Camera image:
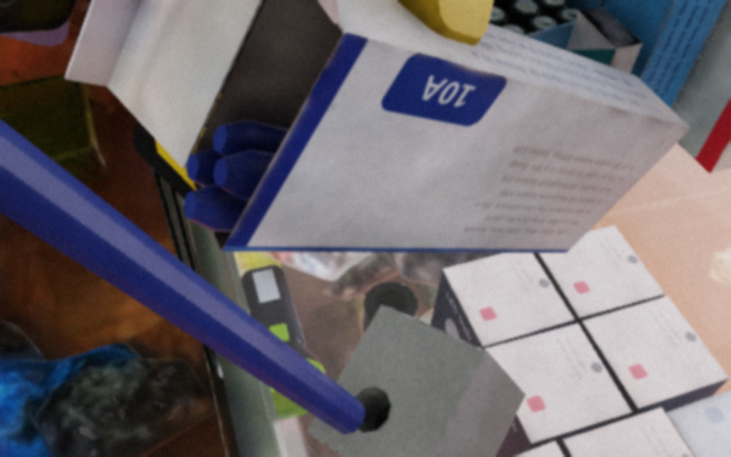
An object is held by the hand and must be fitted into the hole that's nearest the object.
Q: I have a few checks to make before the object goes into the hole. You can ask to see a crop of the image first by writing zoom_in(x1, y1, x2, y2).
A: zoom_in(250, 247, 460, 457)
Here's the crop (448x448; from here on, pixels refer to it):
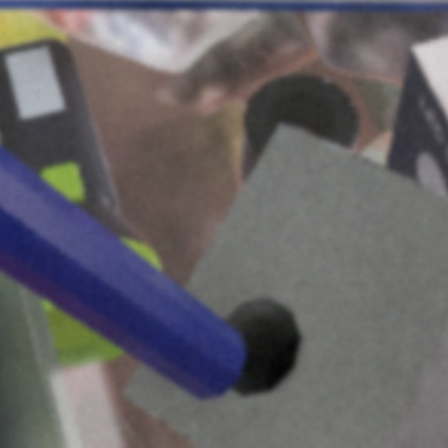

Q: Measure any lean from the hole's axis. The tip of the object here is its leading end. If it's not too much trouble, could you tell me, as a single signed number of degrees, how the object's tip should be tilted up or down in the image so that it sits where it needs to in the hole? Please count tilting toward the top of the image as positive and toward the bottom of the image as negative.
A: +2.9°

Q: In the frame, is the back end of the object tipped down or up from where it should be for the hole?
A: up
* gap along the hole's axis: 17 mm
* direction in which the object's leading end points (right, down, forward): [0.49, 0.55, 0.67]
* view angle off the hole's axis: 31.0°
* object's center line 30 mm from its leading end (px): (38,237)

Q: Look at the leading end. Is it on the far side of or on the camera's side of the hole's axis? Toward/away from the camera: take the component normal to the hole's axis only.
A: camera's side

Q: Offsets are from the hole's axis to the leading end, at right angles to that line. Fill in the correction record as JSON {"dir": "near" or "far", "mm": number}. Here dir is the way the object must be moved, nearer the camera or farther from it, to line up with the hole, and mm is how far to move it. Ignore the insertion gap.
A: {"dir": "far", "mm": 6}
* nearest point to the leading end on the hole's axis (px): (186,301)
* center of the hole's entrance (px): (256,345)
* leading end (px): (212,361)
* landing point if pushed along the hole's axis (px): (282,402)

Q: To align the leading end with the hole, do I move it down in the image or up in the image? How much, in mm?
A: up, 4 mm

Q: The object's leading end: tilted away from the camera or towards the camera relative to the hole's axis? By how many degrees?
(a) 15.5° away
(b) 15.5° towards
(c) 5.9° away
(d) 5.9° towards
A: d

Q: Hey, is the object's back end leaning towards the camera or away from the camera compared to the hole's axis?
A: away
